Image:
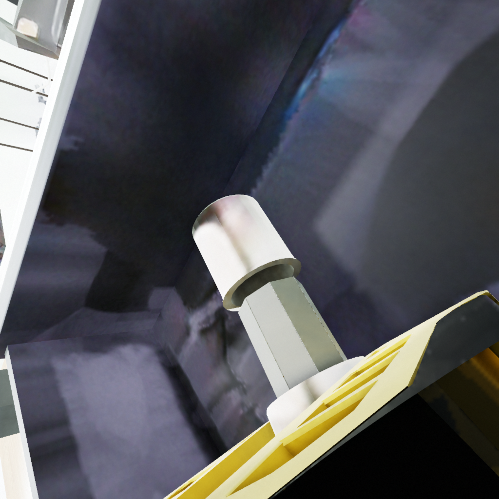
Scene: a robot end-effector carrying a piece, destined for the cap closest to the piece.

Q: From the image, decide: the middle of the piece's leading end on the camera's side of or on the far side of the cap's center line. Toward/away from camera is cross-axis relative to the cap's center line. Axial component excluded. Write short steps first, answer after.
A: Leading end at (270, 297), cap at (263, 286)
Gap along the axis ≈ 5.5 mm
Pushed straight in, it lands at (260, 280)
Its miss has a component of 6.7 px towards the camera
Scale that way ≈ 1.5 px/mm
Offset = 6.7 / 1.5 = 4.5 mm
=> Camera's side
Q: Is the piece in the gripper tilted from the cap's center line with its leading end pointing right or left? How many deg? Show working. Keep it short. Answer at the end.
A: Leading end at (270, 297)
20 mm back along its center line: (311, 374)
If it were straight, that would be at (313, 373)
The difference has a component of 2.4 px left
At about 4.61 px/mm, that's 2.4 / 4.61 = 0.5 mm
Its back end leans asin(0.5 / 20) = 1° that way, so its leading end points right
=> 1° right
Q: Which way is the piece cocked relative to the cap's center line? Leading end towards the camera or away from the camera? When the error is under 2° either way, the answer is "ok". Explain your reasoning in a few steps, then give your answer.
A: Leading end at (270, 297)
20 mm back along its center line: (311, 374)
If it were straight, that would be at (313, 373)
The difference has a component of 0.6 px towards the camera
At about 0.56 px/mm, that's 0.6 / 0.56 = 1.1 mm
Its back end leans asin(1.1 / 20) = 3° that way, so its leading end points away from the camera
=> Away
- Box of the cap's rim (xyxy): [231, 264, 293, 306]
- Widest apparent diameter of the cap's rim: 71 px
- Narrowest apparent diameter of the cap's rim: 27 px
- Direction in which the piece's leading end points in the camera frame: [-0.41, -0.74, 0.53]
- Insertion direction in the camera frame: [-0.44, -0.75, 0.48]
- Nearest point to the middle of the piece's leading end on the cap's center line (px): (273, 303)
